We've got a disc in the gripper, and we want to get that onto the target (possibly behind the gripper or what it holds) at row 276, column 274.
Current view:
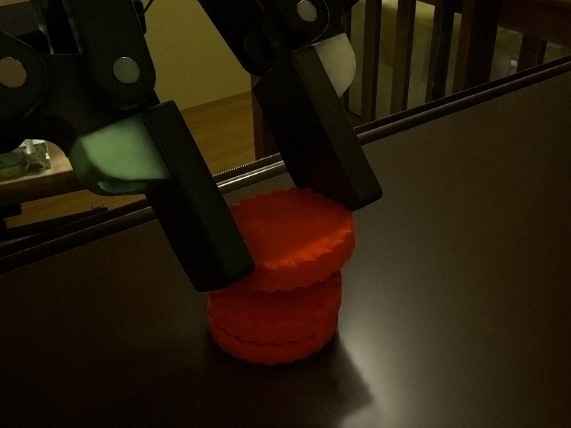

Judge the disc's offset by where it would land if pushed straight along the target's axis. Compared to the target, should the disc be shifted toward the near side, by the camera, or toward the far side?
Toward the far side, 2 mm.
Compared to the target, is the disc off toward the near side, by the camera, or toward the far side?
Toward the near side, 2 mm.
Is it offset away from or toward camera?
Toward
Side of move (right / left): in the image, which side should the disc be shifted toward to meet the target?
Left
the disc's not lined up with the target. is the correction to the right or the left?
to the left
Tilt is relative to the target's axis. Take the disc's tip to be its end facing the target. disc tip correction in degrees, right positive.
-6.1
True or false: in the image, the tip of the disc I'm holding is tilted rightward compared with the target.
True
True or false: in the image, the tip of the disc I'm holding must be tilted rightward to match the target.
False
